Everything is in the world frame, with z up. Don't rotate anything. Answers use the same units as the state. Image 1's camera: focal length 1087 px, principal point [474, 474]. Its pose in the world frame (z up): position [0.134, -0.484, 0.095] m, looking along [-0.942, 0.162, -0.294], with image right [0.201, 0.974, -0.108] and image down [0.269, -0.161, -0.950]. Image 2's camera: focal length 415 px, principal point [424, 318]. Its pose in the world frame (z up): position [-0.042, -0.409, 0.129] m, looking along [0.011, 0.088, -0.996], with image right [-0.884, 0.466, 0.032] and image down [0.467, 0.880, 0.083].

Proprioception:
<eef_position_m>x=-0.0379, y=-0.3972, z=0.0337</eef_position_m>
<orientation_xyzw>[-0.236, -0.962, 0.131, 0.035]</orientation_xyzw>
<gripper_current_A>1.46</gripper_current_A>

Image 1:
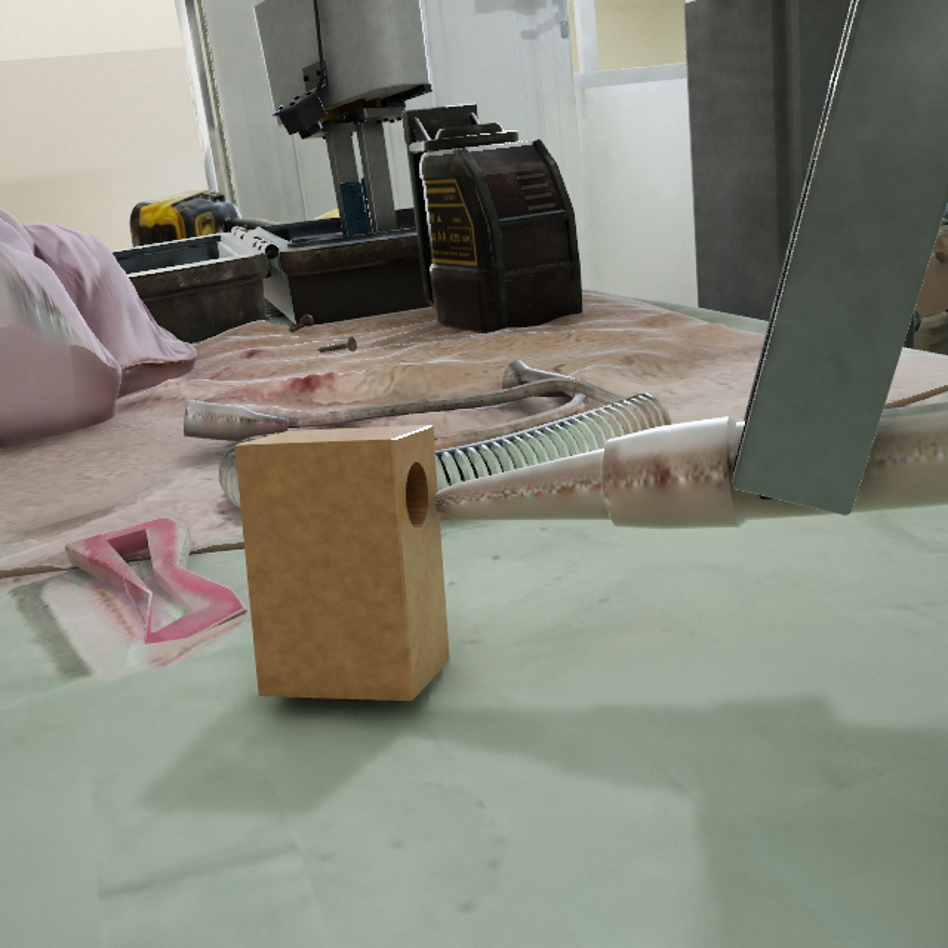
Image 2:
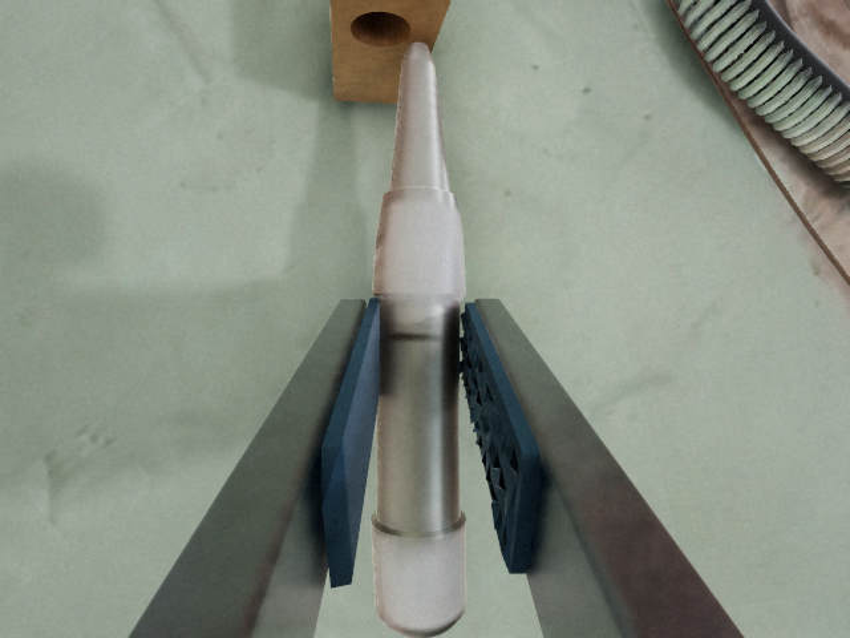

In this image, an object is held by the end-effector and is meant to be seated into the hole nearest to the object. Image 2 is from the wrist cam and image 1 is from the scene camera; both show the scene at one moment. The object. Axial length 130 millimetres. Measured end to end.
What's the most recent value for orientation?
[-0.236, -0.962, 0.131, 0.035]
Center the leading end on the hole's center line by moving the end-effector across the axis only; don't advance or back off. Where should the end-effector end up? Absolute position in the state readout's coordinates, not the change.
x=-0.0306, y=-0.4008, z=0.0383
